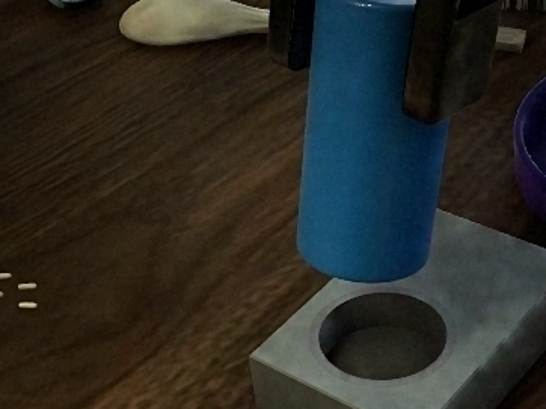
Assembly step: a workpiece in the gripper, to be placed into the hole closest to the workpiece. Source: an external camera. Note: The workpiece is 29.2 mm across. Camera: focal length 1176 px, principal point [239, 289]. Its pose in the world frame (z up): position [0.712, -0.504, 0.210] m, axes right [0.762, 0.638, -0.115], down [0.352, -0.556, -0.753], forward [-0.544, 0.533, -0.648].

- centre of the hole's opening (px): [382, 334]
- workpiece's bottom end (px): [362, 250]
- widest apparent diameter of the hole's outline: 128 px
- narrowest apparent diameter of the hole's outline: 87 px
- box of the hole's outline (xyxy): [318, 292, 446, 379]
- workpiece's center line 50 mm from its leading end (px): [387, 31]
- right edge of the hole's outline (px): [447, 331]
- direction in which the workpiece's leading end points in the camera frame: [-0.04, 0.85, 0.53]
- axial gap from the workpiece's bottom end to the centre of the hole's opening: 2.57 cm
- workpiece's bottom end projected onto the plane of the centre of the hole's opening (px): [367, 335]
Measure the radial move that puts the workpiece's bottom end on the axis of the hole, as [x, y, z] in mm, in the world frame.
[2.8, 2.1, 0.0]
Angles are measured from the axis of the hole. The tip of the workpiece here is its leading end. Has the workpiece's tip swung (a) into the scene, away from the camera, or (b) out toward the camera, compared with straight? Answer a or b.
b
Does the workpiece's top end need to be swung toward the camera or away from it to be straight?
The top end needs to be swung toward the camera.
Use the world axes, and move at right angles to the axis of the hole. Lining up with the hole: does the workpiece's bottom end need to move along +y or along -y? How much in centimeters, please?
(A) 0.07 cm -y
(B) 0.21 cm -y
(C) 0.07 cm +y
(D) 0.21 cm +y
D
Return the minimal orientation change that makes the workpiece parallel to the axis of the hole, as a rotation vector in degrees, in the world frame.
[12, -1, 0]
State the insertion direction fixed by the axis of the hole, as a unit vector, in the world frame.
[0.00, 0.00, -1.00]
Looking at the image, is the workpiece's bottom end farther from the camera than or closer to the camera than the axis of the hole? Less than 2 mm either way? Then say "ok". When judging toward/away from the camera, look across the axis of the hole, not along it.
ok
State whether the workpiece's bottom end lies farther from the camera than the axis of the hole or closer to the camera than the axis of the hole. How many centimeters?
0.00 cm
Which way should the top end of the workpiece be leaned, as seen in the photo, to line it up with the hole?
Left
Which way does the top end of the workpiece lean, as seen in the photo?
Right
